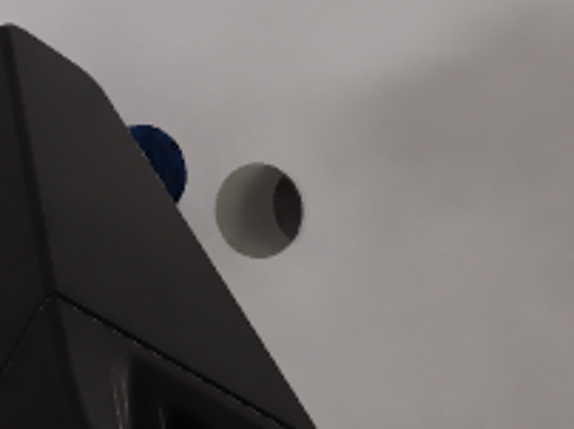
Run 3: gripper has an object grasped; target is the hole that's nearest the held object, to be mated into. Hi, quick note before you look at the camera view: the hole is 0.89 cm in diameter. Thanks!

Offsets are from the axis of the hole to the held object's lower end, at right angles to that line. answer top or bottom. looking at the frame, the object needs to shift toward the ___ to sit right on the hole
bottom

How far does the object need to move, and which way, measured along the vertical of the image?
4.5 mm toward the bottom
